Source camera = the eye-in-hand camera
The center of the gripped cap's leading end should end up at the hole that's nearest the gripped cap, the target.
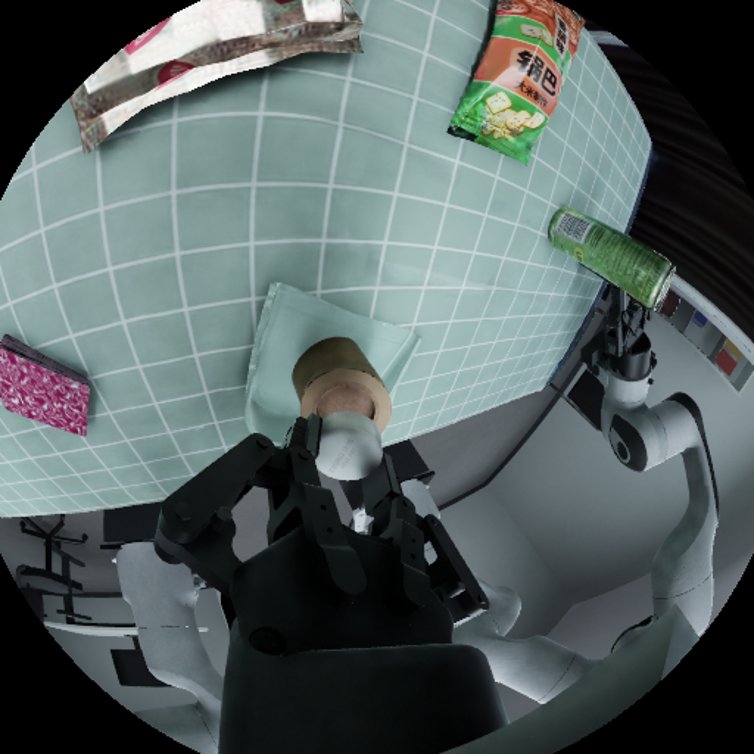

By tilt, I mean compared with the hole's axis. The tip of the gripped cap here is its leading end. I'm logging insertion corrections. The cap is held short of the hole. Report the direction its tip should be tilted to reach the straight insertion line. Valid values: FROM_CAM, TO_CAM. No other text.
FROM_CAM
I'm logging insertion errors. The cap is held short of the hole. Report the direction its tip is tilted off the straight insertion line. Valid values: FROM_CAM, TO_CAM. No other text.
TO_CAM
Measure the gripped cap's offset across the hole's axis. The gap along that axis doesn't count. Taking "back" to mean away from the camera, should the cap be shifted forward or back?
back
